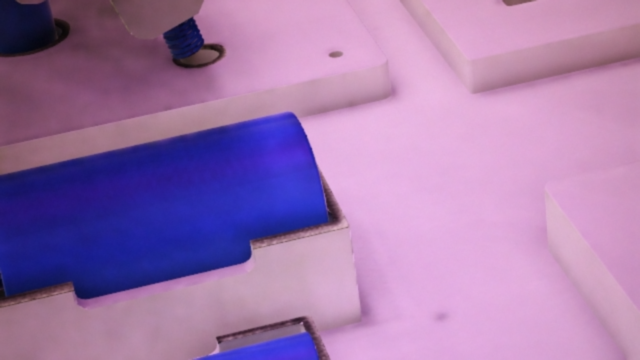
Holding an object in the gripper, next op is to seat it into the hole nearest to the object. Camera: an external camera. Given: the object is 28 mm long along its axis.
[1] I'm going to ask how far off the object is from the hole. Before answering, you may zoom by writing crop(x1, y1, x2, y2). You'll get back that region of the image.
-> crop(140, 0, 250, 110)
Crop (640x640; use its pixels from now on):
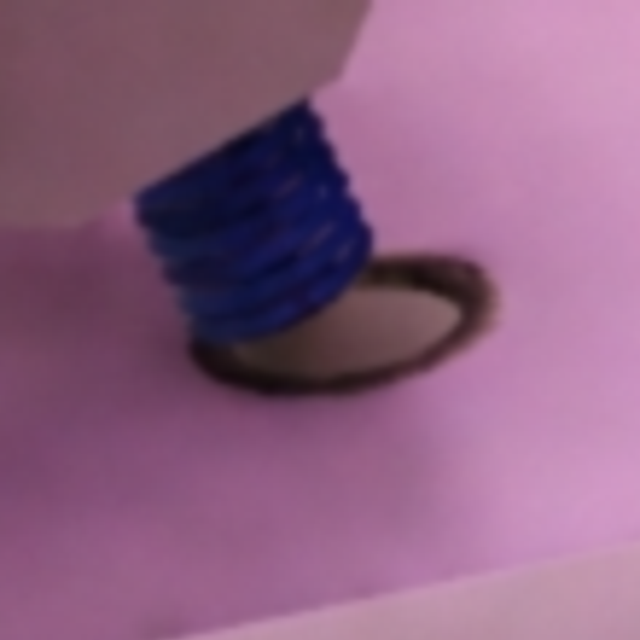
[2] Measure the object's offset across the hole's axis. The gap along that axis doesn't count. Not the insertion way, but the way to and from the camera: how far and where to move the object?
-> 4 mm farther from the camera
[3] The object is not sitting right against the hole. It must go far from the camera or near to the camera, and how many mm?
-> Far from the camera, by 4 mm.
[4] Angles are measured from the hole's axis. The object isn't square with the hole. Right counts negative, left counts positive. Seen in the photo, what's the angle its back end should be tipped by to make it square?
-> -13.3°
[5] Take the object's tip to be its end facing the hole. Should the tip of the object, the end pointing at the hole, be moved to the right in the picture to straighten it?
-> No
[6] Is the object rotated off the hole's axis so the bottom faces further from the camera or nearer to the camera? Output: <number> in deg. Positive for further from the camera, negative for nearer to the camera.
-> 0.7
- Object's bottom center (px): x=282, y=287
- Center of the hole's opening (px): x=346, y=323
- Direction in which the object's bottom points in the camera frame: [0.34, 0.80, 0.50]
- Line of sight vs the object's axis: 65.8 deg
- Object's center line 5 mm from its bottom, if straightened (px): x=262, y=171
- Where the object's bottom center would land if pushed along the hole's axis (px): x=297, y=369
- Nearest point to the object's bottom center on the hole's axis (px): x=332, y=241
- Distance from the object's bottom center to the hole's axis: 4 mm
